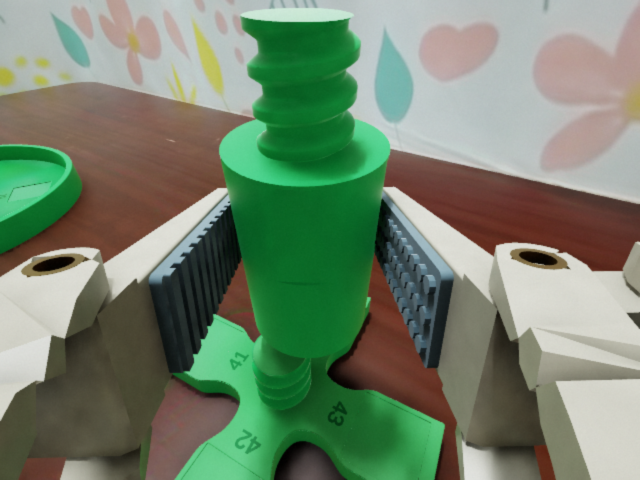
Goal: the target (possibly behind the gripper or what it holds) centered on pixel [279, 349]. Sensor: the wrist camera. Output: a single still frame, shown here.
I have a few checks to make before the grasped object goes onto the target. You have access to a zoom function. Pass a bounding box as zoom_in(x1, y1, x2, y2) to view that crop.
zoom_in(120, 100, 440, 420)
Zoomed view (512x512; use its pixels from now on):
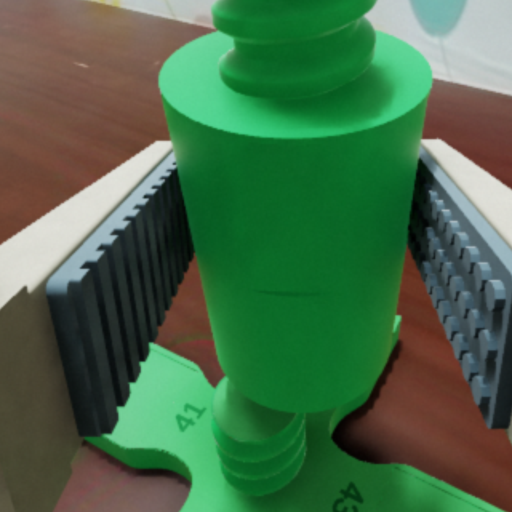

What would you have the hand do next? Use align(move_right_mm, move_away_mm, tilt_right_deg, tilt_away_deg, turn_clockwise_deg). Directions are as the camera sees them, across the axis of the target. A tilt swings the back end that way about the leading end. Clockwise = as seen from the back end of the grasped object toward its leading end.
align(-12.9, -7.5, 0, 3, 0)

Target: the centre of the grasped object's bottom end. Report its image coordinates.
[303, 332]

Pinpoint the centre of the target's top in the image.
[255, 399]

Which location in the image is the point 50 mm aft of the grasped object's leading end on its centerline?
[299, 158]

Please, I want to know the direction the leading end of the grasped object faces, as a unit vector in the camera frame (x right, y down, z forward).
[0.00, 0.76, 0.66]

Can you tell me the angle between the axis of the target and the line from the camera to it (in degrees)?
34°

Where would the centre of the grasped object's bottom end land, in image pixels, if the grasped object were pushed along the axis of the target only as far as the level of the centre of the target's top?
[304, 368]

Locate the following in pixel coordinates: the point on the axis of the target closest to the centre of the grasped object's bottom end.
[250, 362]

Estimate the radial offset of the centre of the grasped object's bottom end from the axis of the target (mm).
14.9 mm
